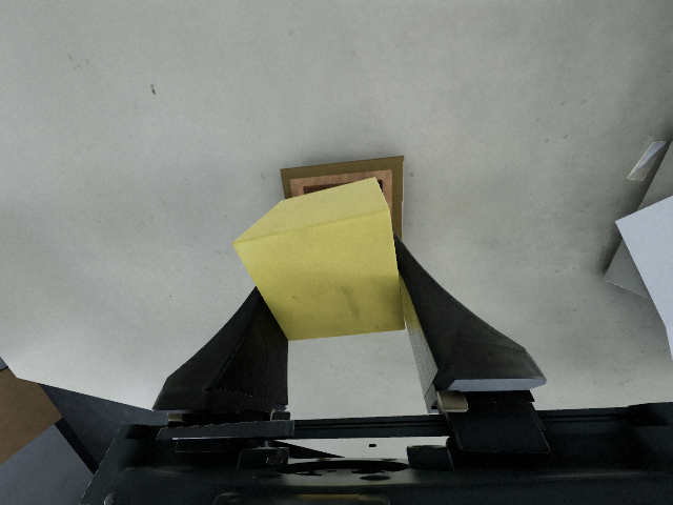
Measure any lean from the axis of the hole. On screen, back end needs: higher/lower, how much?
Higher, 10°
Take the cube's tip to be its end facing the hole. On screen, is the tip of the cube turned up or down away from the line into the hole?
up
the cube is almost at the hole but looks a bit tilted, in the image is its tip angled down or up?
its tip is angled up.
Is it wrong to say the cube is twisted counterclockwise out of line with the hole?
No
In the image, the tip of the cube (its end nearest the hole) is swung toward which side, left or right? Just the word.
left
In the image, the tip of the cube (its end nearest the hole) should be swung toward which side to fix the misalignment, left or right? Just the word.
right
